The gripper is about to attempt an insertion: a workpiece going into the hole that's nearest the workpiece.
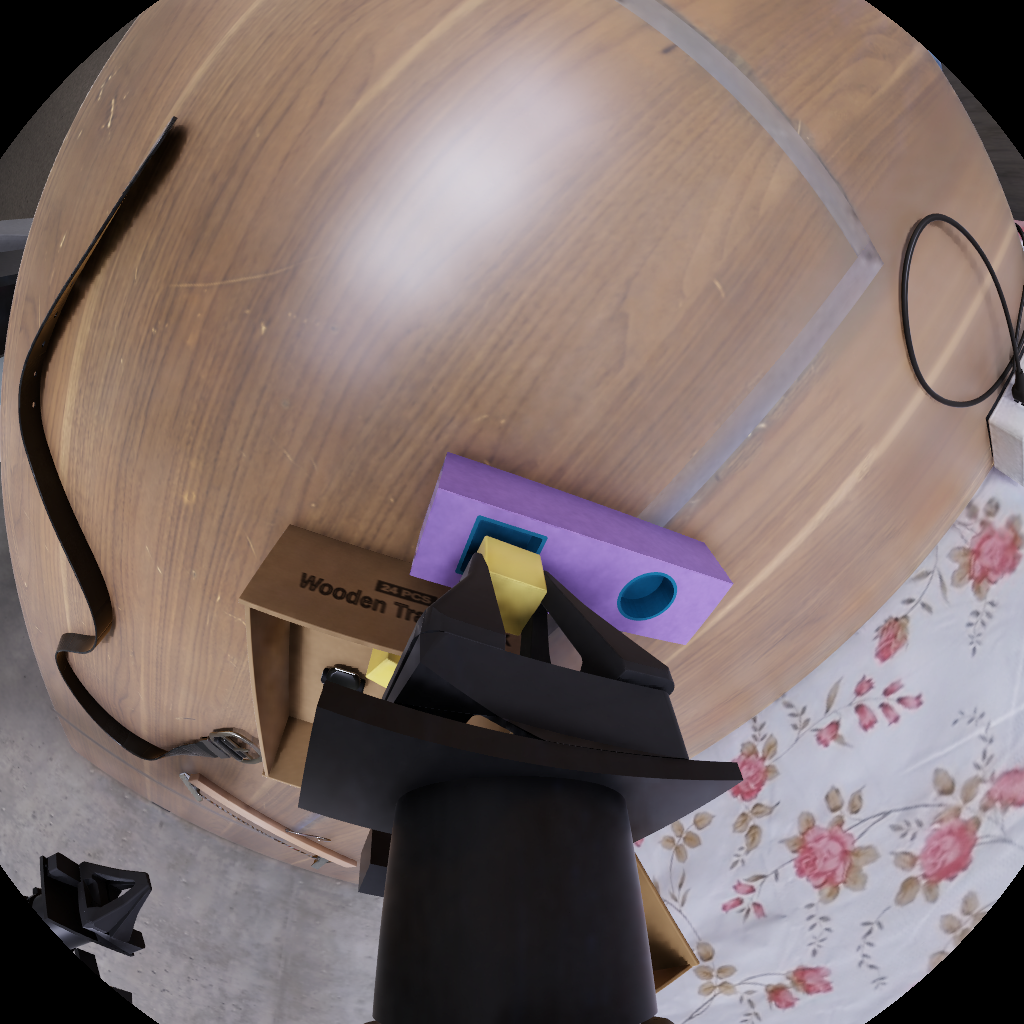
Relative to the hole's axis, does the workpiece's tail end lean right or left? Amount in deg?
1° right
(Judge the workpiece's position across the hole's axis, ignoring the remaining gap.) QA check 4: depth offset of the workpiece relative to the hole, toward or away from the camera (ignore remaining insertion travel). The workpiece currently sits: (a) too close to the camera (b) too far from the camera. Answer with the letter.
b
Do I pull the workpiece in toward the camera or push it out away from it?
Pull it in toward the camera, 4.0 mm.
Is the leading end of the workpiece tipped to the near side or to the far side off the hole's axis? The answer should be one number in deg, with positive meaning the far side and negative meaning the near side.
+1
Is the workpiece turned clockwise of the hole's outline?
Yes.
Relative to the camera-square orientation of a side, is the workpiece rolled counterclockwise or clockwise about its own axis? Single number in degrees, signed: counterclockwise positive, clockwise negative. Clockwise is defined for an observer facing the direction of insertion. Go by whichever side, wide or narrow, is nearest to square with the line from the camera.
-27
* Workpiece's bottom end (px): (501, 567)
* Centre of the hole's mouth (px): (500, 555)
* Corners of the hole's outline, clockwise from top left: (480, 519), (543, 539), (518, 587), (459, 570)
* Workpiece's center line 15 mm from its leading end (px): (502, 589)
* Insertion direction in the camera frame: [-0.04, -0.49, 0.87]
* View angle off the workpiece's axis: 36°
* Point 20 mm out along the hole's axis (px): (501, 584)
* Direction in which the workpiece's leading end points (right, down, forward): [-0.06, -0.47, 0.88]
